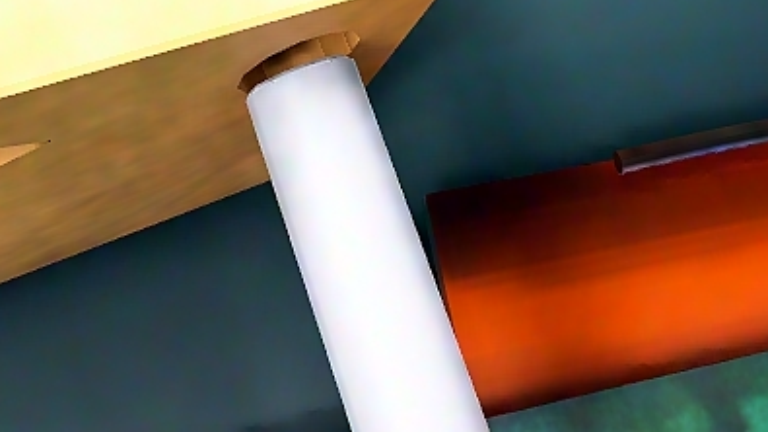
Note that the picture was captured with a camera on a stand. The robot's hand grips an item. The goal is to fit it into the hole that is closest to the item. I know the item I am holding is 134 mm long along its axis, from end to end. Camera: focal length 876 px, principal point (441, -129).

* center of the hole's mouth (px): (300, 62)
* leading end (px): (298, 73)
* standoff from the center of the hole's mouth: 1.0 mm
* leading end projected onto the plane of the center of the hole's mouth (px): (294, 63)

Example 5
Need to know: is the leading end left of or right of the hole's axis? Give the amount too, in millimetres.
left, 0.4 mm

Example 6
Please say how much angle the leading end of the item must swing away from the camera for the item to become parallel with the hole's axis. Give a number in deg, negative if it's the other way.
7.6

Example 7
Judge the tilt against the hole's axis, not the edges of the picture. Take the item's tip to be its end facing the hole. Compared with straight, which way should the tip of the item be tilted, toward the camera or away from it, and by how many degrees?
Away from the camera, 7.6°

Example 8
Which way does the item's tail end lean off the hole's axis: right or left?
left

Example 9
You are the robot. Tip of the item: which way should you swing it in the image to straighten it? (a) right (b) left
b
